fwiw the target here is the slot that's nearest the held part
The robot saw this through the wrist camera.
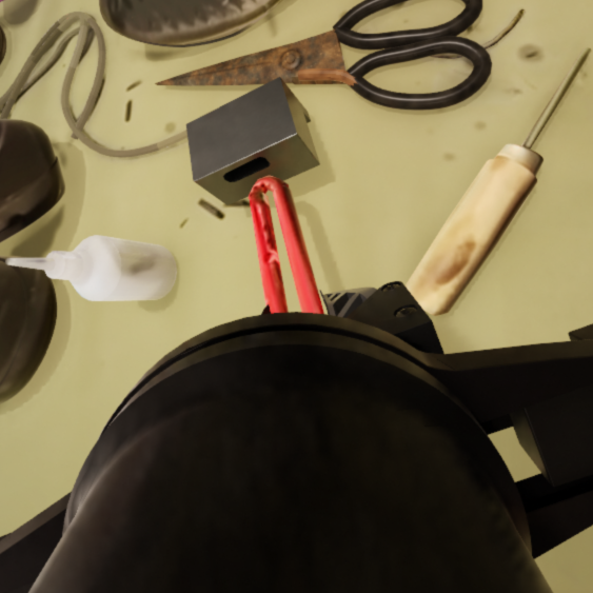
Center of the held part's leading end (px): (264, 177)
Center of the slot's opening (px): (245, 170)
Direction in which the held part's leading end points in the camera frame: [-0.20, -0.87, 0.45]
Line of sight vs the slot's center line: 55°
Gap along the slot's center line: 3 mm
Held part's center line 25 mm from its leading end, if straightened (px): (274, 220)
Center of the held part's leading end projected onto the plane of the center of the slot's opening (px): (263, 172)
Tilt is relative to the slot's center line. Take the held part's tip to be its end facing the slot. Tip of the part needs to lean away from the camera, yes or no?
Yes
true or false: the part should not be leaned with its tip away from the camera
false
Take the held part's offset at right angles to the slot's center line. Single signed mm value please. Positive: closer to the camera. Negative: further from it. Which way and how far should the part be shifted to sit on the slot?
5
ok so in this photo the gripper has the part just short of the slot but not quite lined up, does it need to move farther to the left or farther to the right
farther to the left
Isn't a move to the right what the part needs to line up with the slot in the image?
No
